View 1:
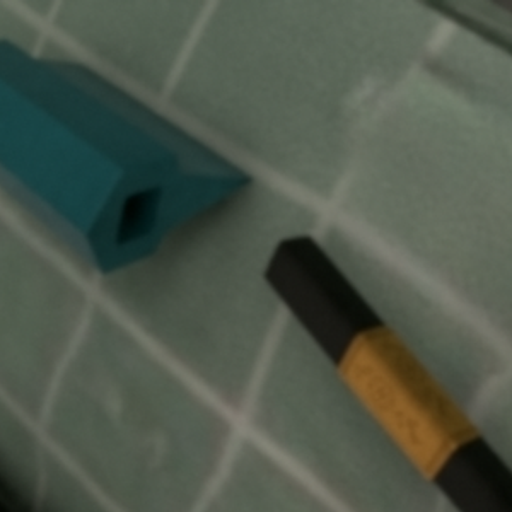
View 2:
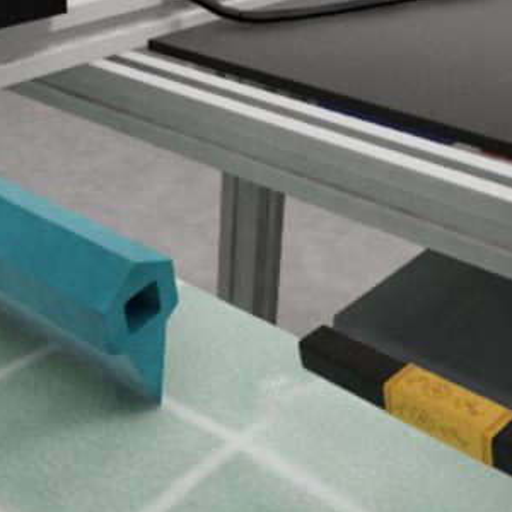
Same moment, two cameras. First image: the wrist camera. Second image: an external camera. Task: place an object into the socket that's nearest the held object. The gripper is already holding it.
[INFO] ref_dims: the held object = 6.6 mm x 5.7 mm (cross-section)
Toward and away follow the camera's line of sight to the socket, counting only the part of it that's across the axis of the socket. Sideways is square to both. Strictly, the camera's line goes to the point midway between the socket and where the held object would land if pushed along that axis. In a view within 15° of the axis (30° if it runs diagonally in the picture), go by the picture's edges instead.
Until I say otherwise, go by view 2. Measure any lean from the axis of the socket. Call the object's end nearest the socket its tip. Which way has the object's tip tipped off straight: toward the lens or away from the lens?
Away from the lens, by 12°.
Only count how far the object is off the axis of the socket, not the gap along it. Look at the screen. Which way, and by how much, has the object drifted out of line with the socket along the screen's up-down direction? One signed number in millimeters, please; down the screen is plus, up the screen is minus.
-7 mm
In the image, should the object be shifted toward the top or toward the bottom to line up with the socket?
Toward the bottom
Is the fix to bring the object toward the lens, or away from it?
Toward the lens, 6 mm.
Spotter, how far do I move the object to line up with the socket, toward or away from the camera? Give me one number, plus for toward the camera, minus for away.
+6 mm
